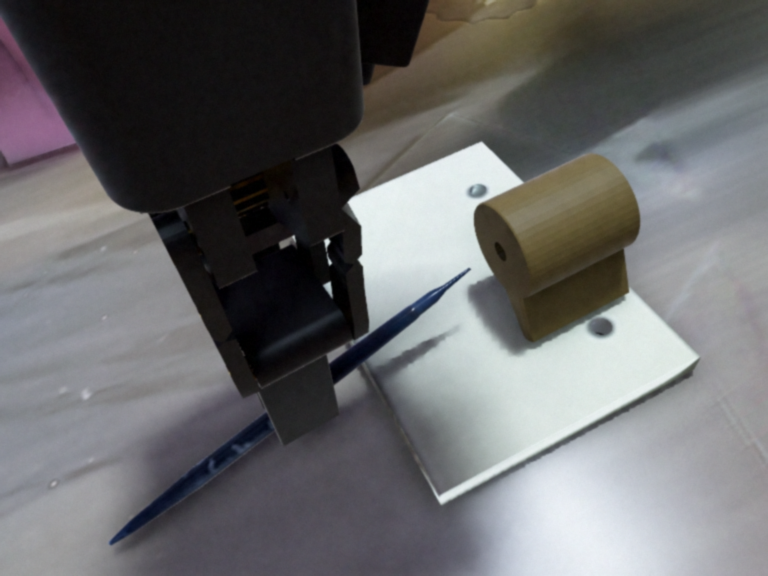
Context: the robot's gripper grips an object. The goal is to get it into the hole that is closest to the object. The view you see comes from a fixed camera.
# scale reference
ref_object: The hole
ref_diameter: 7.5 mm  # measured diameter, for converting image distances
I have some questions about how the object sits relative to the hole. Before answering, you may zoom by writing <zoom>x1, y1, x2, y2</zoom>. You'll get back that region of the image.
<zoom>400, 210, 540, 350</zoom>
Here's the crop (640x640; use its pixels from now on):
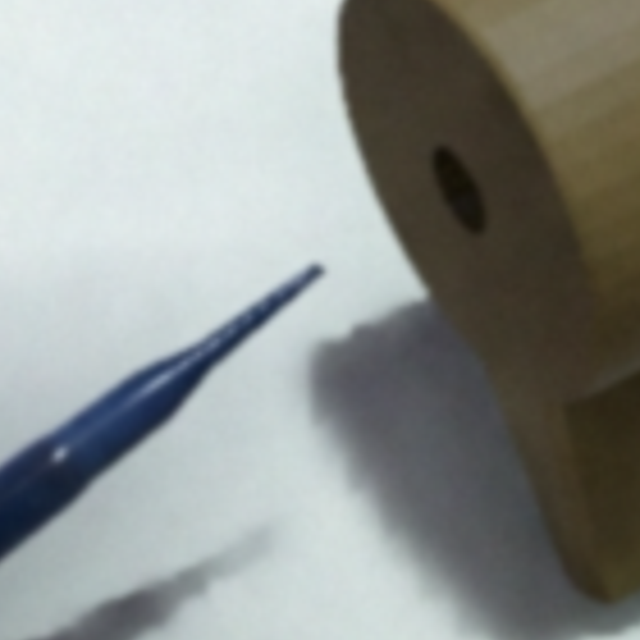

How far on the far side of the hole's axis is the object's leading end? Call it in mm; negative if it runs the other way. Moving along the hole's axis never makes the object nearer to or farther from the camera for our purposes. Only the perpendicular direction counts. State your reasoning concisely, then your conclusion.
Leading end at (320, 267), hole at (459, 190)
Gap along the axis ≈ 10.8 mm
Pushed straight in, it lands at (435, 211)
Its miss has a component of 30.6 px farther from the camera
Scale that way ≈ 4.44 px/mm
Offset = 30.6 / 4.44 = 6.9 mm
Answer: 6.9

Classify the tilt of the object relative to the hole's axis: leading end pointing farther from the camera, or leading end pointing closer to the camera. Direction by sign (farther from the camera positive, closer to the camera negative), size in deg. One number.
-7

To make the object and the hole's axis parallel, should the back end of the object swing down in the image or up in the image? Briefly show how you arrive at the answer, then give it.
Leading end at (320, 267)
20 mm back along its center line: (123, 418)
If it were straight, that would be at (101, 374)
The difference has a component of 49.3 px down in the image
At about 12.54 px/mm, that's 49.3 / 12.54 = 3.9 mm
Its back end leans asin(3.9 / 20) = 11° that way, so its leading end points up in the image
Answer: up

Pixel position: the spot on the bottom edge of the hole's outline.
(480, 234)

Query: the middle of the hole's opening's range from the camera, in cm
21.6 cm

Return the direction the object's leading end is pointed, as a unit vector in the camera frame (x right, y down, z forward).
[0.79, -0.61, 0.05]

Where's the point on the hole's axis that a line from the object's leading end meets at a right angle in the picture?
(340, 248)
